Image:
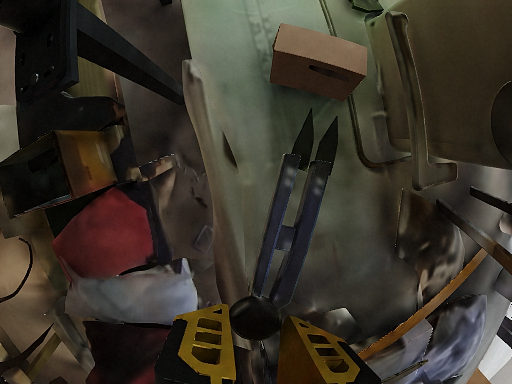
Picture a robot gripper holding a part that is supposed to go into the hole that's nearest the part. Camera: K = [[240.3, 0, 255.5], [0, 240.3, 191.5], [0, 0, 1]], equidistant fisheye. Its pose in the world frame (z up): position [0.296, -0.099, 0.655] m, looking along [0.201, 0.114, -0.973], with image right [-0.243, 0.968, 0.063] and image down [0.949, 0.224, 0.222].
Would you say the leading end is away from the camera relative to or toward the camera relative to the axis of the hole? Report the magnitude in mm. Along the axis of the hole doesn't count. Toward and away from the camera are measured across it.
toward, 7 mm

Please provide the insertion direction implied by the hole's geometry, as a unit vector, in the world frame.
[-0.96, 0.00, -0.27]

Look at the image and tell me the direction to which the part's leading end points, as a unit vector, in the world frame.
[-0.99, 0.03, -0.15]

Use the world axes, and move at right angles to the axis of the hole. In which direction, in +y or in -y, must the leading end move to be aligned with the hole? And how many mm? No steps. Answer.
+y, 3 mm

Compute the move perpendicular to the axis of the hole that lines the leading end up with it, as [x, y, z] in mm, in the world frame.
[1.8, 2.7, -6.5]

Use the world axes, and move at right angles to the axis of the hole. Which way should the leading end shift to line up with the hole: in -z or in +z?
-z

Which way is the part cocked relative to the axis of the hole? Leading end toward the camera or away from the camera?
toward

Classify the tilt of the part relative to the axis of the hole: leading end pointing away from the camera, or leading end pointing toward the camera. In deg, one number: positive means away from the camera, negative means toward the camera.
-6

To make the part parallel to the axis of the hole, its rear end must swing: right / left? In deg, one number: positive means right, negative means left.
+4

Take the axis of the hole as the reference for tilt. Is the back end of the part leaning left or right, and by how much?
Left, 4°
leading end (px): [324, 111]
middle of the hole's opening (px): [330, 73]
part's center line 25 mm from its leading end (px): [314, 156]
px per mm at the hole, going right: 1.6
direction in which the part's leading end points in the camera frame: [0.26, -0.97, -0.05]
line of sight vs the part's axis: 70 degrees
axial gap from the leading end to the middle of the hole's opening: 30 mm
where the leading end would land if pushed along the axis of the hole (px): [330, 66]
